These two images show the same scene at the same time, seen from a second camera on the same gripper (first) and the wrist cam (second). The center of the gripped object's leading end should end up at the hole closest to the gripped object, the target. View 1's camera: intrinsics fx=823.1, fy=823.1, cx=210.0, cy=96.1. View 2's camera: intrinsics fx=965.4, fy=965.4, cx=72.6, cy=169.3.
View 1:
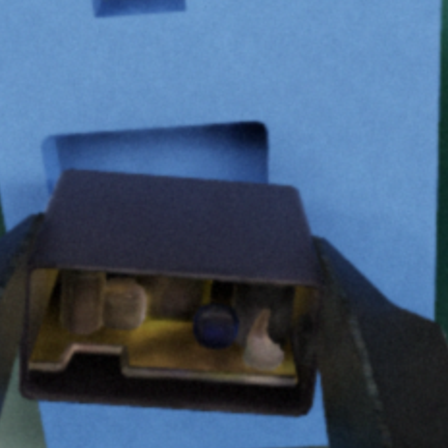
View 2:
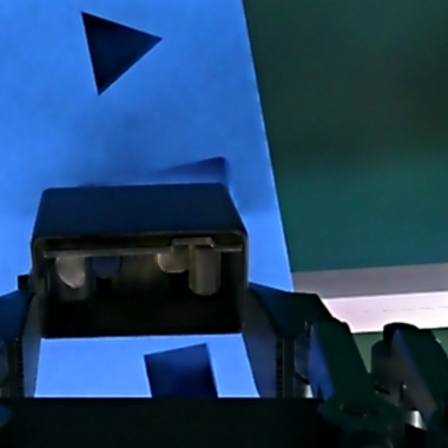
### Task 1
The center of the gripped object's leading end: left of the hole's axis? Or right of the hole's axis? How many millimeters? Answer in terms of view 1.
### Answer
4.9 mm right
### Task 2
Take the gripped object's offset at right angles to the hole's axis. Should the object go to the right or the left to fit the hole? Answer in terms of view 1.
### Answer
It should go to the left.
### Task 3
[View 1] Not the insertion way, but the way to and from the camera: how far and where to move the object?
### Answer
1.4 mm closer to the camera
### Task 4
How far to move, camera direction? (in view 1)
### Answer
1.4 mm toward the camera.
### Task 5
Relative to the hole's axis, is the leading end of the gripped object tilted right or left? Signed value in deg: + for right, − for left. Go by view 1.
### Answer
-1
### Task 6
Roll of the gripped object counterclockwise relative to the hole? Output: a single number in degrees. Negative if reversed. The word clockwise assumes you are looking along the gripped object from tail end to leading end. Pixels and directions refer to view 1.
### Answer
-10
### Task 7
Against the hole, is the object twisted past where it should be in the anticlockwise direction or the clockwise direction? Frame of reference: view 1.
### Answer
clockwise
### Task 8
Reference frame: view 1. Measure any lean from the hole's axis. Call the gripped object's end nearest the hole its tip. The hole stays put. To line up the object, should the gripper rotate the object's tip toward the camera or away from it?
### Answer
Rotate the tip 4° toward the camera.
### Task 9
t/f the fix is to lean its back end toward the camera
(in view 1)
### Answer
false
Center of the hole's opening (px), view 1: (159, 183)
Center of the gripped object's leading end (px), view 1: (176, 232)
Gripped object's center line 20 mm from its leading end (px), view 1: (174, 280)
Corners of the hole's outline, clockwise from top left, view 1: (39, 136), (267, 120), (273, 229), (56, 244)
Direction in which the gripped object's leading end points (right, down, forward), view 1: [-0.02, -0.29, 0.96]
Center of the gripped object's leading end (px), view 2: (134, 230)
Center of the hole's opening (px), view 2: (148, 219)
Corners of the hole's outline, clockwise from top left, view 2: (51, 191), (228, 154), (245, 247), (71, 282)
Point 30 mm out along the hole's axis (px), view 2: (156, 247)
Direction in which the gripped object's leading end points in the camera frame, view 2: [0.03, -0.25, 0.97]
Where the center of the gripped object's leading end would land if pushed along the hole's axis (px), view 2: (131, 214)
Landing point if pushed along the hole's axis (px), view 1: (179, 191)
